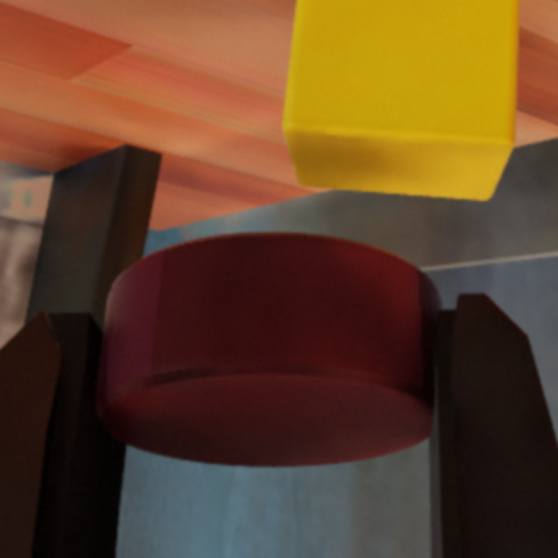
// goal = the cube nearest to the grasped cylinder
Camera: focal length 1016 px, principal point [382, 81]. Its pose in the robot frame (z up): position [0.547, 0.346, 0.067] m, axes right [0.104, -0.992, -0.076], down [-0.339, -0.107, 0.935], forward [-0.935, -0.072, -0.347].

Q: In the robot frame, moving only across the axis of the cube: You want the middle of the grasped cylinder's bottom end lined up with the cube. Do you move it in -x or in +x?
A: -x

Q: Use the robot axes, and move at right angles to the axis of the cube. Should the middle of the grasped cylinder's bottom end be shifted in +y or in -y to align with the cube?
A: -y

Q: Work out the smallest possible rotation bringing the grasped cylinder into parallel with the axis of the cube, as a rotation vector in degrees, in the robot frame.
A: [-4, -14, 0]

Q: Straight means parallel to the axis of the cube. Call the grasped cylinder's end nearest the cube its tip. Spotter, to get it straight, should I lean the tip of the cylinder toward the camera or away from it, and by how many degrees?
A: Toward the camera, 14°

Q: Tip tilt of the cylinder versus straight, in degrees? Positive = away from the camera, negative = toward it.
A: +14°

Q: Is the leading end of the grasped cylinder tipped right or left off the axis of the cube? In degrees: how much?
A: Left, 5°

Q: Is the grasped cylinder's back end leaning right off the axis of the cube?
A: Yes

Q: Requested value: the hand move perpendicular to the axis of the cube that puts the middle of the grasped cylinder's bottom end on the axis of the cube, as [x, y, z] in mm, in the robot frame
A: [-2.8, -14.3, 0.0]

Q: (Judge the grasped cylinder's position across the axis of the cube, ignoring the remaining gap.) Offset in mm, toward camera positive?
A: 3.4 mm
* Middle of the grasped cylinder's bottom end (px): [277, 297]
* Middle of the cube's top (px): [395, 170]
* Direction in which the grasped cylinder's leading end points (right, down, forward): [-0.02, -0.83, 0.56]
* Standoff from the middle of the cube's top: 19.2 mm
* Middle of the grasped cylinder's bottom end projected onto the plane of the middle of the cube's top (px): [293, 154]
